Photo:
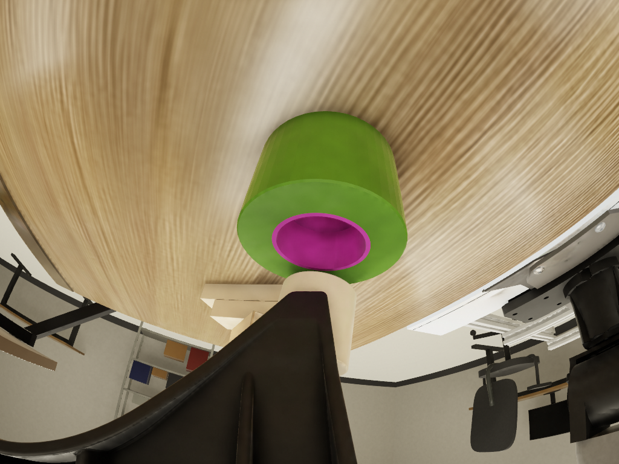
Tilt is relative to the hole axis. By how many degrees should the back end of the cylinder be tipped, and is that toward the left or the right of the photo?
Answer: 5°, toward the right.
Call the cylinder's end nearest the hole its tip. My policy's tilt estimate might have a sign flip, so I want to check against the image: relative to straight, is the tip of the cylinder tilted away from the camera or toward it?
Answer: The tip is tilted away from the camera.
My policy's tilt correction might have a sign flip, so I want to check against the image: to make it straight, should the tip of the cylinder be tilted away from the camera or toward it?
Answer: The tip should be tilted toward the camera.
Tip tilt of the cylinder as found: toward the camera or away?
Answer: As found, the tip is tilted 6° away from the camera.
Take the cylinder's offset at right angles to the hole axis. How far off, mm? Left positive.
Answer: -1.0 mm
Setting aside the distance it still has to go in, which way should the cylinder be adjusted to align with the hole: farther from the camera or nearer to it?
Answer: Nearer
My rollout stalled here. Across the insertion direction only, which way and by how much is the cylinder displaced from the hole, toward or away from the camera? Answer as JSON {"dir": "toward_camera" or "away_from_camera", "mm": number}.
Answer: {"dir": "away_from_camera", "mm": 21.4}
